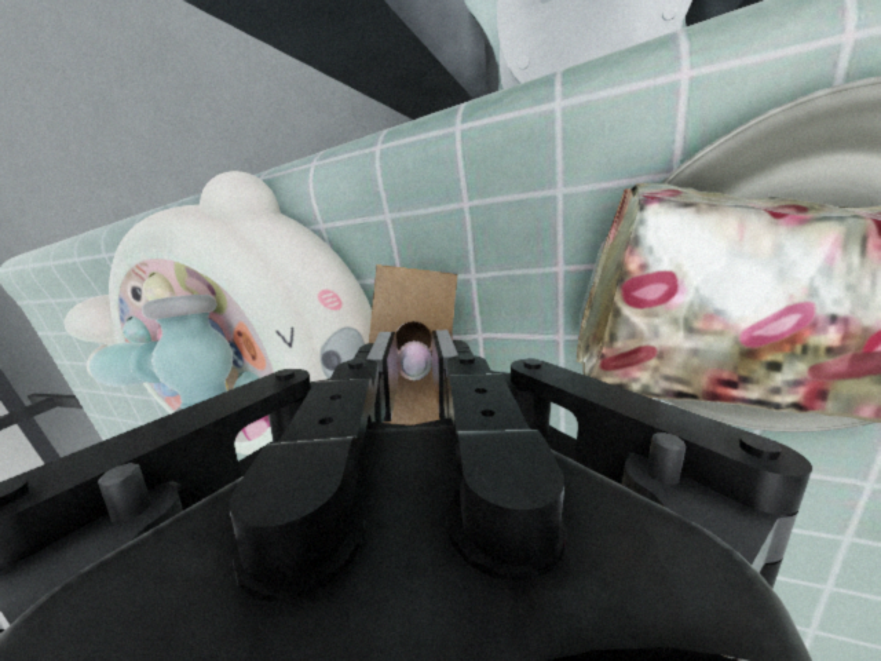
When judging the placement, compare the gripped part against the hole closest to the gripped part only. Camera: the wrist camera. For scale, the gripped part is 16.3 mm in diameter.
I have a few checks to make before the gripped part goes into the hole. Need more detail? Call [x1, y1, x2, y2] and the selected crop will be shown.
[350, 280, 490, 420]
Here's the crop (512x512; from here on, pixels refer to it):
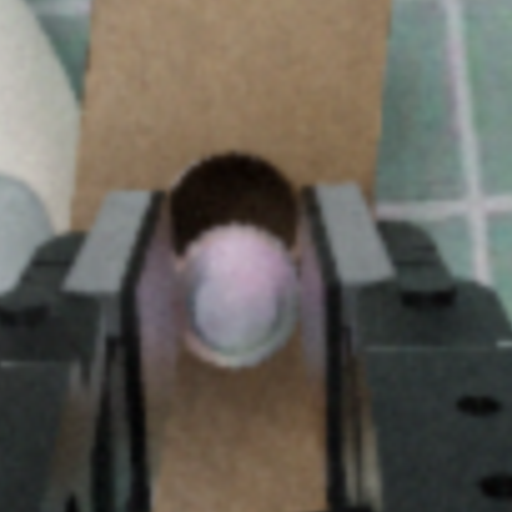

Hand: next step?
Move the gripped part 7.8 mm toward the top of the picture. Then push it straight in.

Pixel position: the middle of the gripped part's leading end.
[236, 286]

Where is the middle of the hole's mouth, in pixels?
[232, 225]

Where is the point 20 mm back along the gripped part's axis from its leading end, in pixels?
[236, 303]

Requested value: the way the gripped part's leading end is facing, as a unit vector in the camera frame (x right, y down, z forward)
[-0.08, -0.01, 1.00]

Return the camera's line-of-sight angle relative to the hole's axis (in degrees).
3.3°

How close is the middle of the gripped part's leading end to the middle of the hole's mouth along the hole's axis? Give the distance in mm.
Hard to tell when looking along the axis: roughly 0 to 15 mm. A look from the side would settle it.

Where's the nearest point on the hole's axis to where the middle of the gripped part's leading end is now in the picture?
[232, 225]

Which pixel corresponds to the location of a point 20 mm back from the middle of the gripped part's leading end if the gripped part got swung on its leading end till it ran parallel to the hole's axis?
[237, 305]

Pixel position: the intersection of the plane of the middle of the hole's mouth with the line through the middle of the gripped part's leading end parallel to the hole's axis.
[236, 285]
